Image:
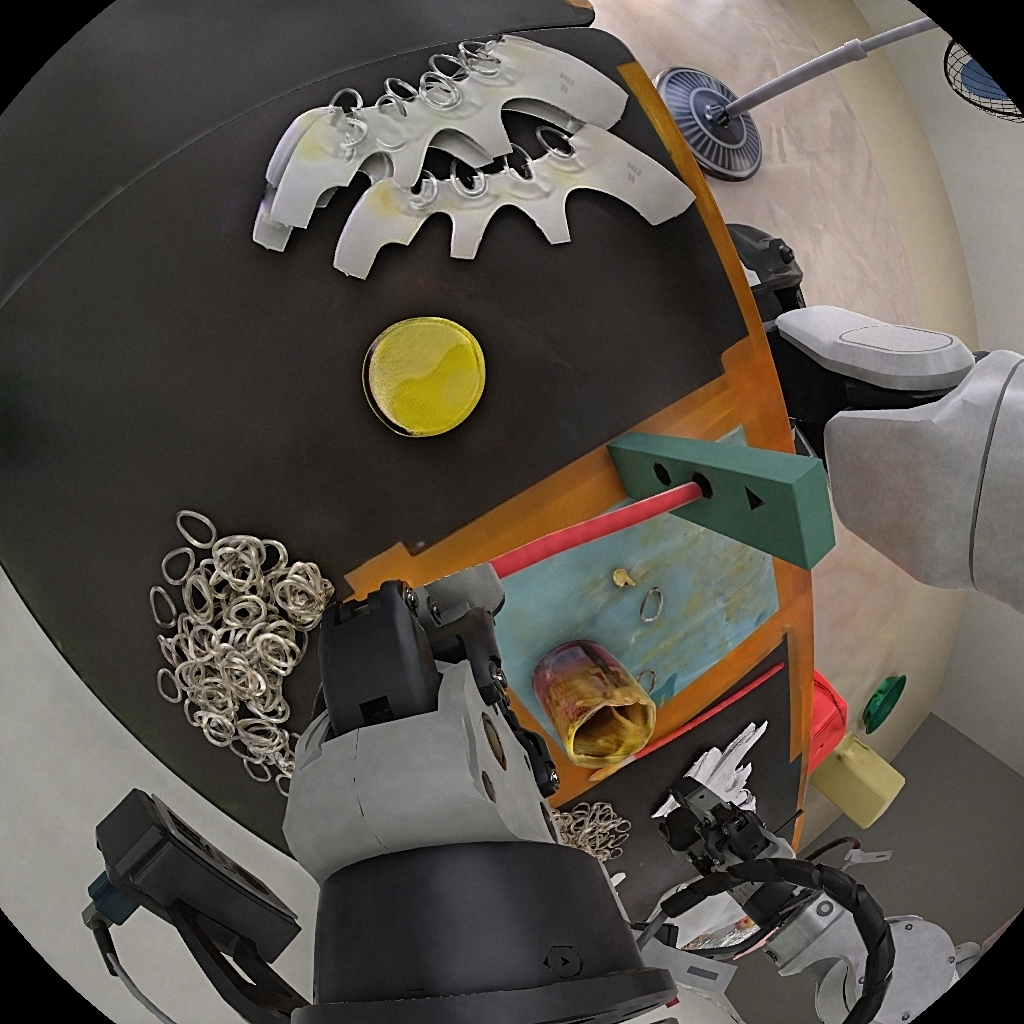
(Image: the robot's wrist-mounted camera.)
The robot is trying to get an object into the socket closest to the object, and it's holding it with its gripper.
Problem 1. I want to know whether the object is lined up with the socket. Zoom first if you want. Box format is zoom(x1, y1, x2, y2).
zoom(640, 450, 740, 550)
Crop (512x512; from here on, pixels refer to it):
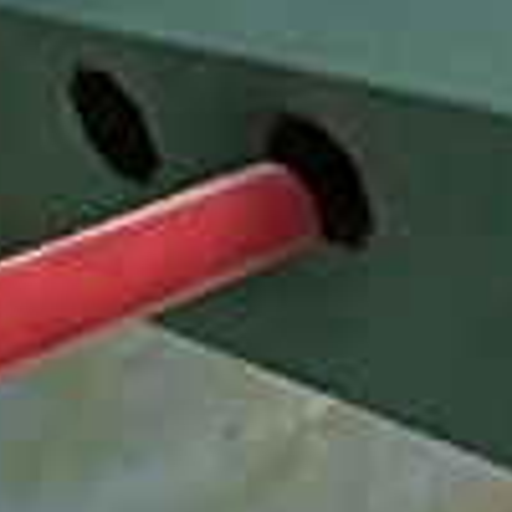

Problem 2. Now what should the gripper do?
Tilt the object's back end 7° down in the image and 5° away from the camera, pivoting on its leading end. Shift the object 5.2 mm towards the camera. Then slide it straight in.

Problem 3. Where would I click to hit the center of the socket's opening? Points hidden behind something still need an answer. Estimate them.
(319, 181)

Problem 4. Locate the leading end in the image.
(289, 202)

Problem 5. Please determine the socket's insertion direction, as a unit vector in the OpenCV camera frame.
[0.86, -0.50, 0.11]

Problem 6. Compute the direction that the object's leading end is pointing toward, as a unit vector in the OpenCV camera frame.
[0.91, -0.38, 0.17]

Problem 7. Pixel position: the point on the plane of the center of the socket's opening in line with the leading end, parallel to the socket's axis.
(298, 197)
